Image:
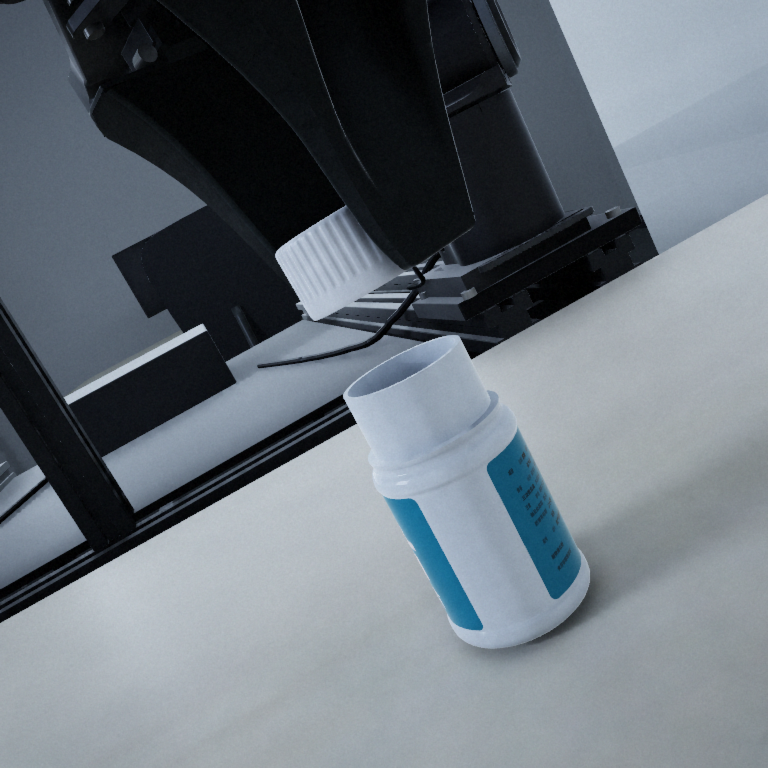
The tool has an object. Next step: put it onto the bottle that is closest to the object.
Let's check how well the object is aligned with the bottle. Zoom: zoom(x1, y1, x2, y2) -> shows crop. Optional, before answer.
zoom(240, 180, 540, 480)
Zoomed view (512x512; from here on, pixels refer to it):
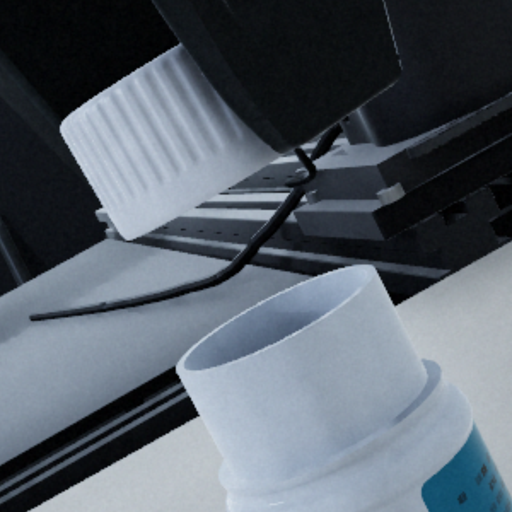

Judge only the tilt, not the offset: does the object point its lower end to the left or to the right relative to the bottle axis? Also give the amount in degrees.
3 degrees right

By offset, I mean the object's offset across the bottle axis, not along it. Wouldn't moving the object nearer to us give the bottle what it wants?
Yes

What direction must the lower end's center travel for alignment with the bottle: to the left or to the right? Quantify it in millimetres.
5 mm left

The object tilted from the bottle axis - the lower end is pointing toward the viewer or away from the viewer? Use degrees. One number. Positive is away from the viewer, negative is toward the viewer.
-2
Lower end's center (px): (237, 174)
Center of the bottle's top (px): (274, 318)
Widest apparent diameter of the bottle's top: 223 px
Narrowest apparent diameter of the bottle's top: 45 px
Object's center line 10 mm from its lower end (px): (200, 110)
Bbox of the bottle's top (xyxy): [175, 264, 375, 374]
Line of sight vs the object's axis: 87 degrees
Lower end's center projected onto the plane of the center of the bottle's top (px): (301, 299)
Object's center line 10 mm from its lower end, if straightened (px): (203, 108)
